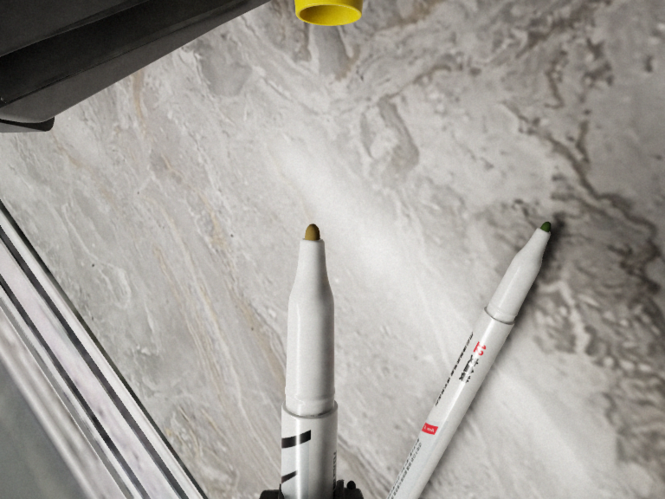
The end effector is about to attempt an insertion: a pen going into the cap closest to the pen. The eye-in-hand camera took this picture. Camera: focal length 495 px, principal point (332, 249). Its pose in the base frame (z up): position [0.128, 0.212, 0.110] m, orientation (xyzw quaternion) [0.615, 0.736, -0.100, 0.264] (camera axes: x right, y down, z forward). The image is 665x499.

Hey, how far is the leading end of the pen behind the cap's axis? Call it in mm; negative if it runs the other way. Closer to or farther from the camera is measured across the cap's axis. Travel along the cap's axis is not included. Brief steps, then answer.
Leading end at (312, 223), cap at (328, 15)
Gap along the axis ≈ 34.0 mm
Pushed straight in, it lands at (313, 9)
Its miss has a component of 5.4 px toward the viewer
Scale that way ≈ 2.11 px/mm
Offset = 5.4 / 2.11 = 2.6 mm
=> -2.6

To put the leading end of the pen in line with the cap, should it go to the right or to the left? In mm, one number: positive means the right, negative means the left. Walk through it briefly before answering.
Leading end at (312, 223), cap at (328, 15)
Gap along the axis ≈ 34.0 mm
Pushed straight in, it lands at (313, 9)
Its miss has a component of 15.4 px to the left
Scale that way ≈ 6.19 px/mm
Offset = 15.4 / 6.19 = 2.5 mm
=> 2.5

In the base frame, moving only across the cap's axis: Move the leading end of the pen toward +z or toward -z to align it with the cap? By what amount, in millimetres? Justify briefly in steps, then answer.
Move to the right ≈ 2.5 mm, along [-0.09, 0.84, -0.53]
Move away from the viewer ≈ 2.6 mm, along [0.14, -0.52, -0.84]
z: 2.5 × -0.53 + 2.6 × -0.84 = -3.5 mm
=> -z, 3.5 mm

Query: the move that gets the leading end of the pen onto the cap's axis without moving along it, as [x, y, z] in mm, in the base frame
[0.1, 0.8, -3.5]

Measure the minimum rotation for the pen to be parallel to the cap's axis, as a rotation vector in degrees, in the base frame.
[0, -1, 1]

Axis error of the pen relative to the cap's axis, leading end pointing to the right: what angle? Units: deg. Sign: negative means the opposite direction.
1

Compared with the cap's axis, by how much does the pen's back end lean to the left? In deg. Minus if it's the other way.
1

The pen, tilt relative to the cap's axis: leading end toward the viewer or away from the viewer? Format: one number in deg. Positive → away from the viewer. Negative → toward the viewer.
-1

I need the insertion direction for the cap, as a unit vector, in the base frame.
[-0.99, -0.15, -0.07]

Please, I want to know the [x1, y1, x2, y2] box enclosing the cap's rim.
[299, 5, 357, 24]

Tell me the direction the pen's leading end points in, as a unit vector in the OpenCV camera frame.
[0.02, -0.99, -0.15]

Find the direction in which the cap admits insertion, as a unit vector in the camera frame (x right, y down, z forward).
[0.01, -0.99, -0.13]

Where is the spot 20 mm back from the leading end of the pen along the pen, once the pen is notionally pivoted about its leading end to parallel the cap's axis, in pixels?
(312, 338)
